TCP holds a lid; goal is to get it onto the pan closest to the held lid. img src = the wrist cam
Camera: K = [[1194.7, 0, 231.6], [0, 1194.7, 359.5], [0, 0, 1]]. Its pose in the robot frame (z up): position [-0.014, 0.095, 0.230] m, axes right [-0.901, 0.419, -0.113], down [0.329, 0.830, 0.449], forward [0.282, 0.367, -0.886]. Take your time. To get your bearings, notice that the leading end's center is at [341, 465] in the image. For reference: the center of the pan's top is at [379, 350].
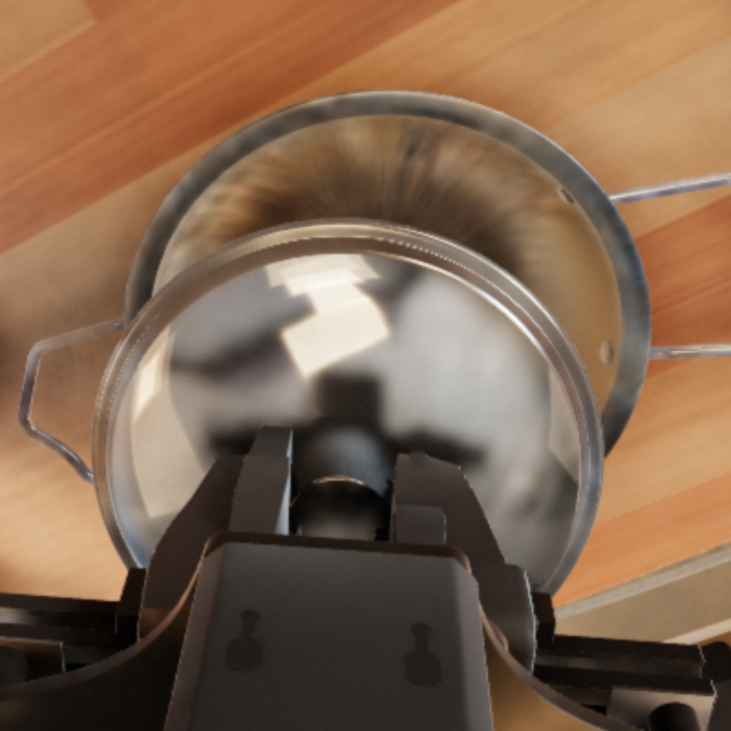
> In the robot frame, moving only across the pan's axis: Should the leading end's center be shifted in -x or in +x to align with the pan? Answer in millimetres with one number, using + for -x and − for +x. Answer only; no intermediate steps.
11.7
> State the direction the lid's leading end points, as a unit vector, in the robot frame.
[0.06, 0.12, -0.99]
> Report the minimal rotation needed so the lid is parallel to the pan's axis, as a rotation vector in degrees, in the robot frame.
[-7, 3, 0]
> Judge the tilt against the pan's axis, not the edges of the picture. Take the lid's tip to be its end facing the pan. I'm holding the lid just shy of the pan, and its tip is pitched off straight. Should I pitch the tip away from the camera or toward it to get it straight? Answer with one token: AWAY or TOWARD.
TOWARD
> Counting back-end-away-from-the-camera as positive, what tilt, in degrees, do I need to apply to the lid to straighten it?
8 degrees
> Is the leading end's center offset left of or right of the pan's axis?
left
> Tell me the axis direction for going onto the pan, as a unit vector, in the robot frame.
[0.00, 0.00, -1.00]
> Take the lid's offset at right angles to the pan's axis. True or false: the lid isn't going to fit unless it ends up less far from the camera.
True
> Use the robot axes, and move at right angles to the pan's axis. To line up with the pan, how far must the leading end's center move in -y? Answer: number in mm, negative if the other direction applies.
11.2
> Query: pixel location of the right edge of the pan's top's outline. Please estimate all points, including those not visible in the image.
[651, 359]
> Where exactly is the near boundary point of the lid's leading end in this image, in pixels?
[349, 216]
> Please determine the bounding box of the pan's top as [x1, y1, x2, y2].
[122, 89, 651, 564]
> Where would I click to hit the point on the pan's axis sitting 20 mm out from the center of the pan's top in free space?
[379, 402]
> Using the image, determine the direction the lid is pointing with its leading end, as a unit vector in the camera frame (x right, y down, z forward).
[0.11, -0.33, 0.94]
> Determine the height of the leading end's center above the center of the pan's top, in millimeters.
16.6 mm
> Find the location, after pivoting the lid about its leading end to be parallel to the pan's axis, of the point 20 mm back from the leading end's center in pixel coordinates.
[337, 529]
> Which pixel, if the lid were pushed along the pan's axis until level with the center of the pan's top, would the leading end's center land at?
[344, 419]
